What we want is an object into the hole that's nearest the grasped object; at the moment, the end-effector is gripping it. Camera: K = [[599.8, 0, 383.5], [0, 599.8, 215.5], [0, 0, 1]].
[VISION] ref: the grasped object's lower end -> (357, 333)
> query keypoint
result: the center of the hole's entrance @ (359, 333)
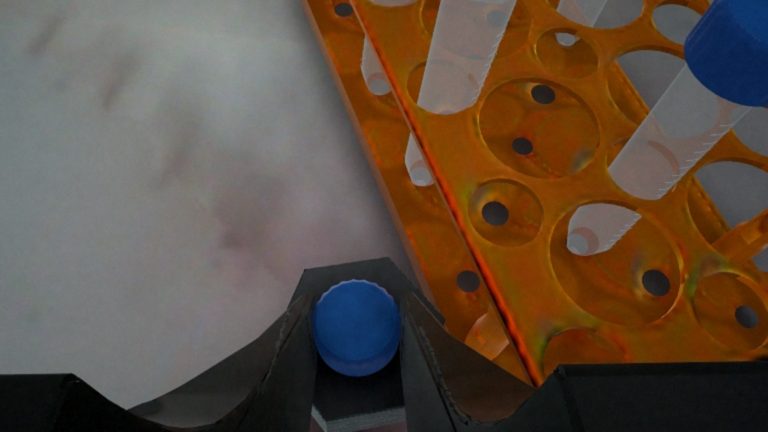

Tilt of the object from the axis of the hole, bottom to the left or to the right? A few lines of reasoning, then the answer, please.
Bottom at (357, 333)
10 mm back along its center line: (356, 322)
If it were straight, that would be at (358, 321)
The difference has a component of 2.3 px to the left
At about 4.21 px/mm, that's 2.3 / 4.21 = 0.5 mm
Its top leans asin(0.5 / 10) = 3° that way, so its bottom points to the right
So: Right
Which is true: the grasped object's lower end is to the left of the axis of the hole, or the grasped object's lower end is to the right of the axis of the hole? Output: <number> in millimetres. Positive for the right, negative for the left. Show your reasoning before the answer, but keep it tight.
Bottom at (357, 333), hole at (359, 333)
Gap along the axis ≈ 2.7 mm
Pushed straight in, it lands at (357, 336)
Its miss has a component of 1.5 px to the left
Scale that way ≈ 3.89 px/mm
Offset = 1.5 / 3.89 = 0.4 mm
So: -0.4
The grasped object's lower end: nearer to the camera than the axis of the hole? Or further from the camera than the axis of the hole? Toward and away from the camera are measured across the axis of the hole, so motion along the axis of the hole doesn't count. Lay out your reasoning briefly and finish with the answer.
Bottom at (357, 333), hole at (359, 333)
Gap along the axis ≈ 2.7 mm
Pushed straight in, it lands at (357, 336)
Its miss has a component of 3.2 px nearer to the camera
Scale that way ≈ 3.83 px/mm
Offset = 3.2 / 3.83 = 0.8 mm
So: Nearer
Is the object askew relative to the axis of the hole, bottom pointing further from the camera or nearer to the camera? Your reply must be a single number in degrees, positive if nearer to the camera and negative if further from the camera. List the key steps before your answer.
Bottom at (357, 333)
10 mm back along its center line: (356, 322)
If it were straight, that would be at (358, 321)
The difference has a component of 1.2 px nearer to the camera
At about 4.1 px/mm, that's 1.2 / 4.1 = 0.3 mm
Its top leans asin(0.3 / 10) = 2° that way, so its bottom points further from the camera
So: -2
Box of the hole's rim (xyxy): [315, 292, 402, 376]
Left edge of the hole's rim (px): (315, 329)
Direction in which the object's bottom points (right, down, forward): [-0.01, 0.43, 0.90]
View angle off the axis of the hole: 16 degrees
